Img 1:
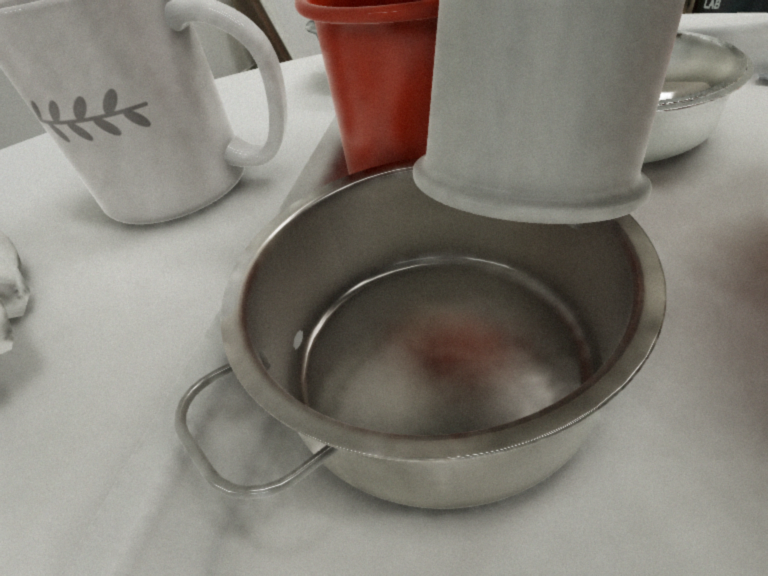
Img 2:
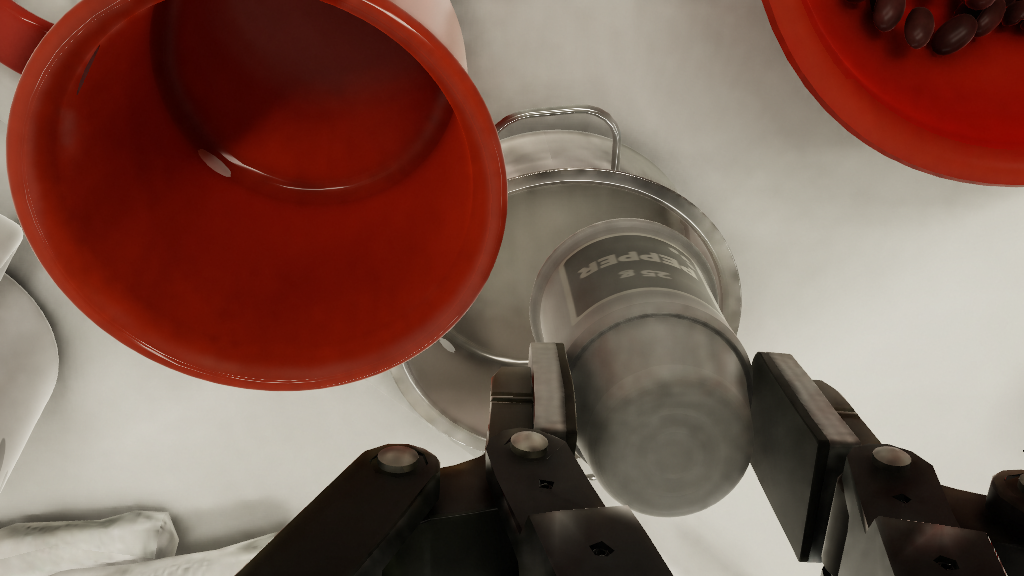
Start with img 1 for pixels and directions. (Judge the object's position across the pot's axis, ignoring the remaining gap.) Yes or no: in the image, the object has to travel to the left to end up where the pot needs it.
Yes
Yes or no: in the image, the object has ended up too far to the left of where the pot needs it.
No
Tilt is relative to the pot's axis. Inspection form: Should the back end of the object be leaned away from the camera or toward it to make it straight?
The back end should be leaned 13.3° toward the camera.
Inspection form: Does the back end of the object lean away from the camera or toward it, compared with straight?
The back end leans 13.3° away from the camera.
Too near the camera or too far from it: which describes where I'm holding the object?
Too far from it.
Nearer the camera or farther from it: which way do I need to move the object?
Nearer the camera.
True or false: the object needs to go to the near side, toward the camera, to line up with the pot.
True
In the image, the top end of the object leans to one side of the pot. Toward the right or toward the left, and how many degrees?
Toward the right, 6.8°
